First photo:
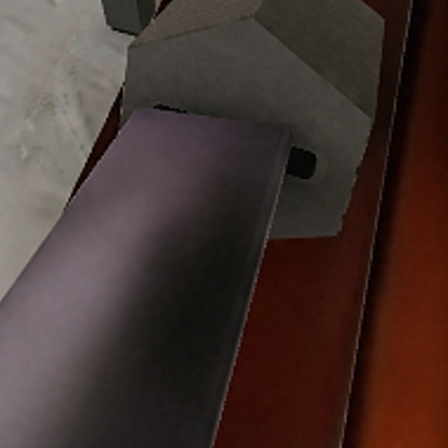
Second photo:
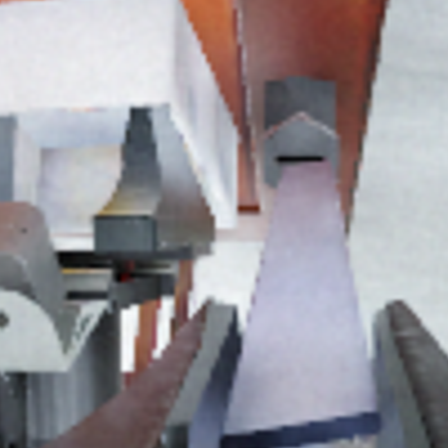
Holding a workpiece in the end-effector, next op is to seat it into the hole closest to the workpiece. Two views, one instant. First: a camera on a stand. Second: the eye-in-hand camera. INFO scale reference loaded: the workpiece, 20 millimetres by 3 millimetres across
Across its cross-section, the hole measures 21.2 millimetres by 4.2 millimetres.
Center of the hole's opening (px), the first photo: (229, 140)
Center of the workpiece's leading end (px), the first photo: (209, 126)
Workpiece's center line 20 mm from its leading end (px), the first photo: (157, 234)
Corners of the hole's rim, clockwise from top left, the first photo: (153, 101), (319, 154), (312, 182), (150, 128)
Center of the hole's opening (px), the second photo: (300, 161)
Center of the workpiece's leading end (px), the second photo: (306, 166)
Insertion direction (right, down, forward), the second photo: [0.02, -0.23, 0.97]
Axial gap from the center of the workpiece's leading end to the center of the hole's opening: 1 mm
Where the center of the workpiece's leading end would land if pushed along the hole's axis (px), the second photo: (306, 166)
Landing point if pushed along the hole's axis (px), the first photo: (212, 121)
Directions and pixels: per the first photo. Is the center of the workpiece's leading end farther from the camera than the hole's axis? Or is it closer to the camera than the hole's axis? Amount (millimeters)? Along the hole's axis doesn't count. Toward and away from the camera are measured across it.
1 mm closer
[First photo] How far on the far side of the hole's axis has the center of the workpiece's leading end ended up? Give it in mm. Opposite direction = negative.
-1
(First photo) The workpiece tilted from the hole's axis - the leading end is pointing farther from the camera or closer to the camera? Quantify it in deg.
1° closer
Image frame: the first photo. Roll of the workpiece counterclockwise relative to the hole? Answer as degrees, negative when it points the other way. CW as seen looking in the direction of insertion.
11
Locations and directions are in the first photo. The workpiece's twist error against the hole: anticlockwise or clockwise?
The twist error is anticlockwise.
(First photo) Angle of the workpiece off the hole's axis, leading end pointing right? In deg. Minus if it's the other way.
-1
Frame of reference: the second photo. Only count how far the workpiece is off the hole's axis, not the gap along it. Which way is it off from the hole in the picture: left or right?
Right
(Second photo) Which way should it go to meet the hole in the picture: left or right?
Left
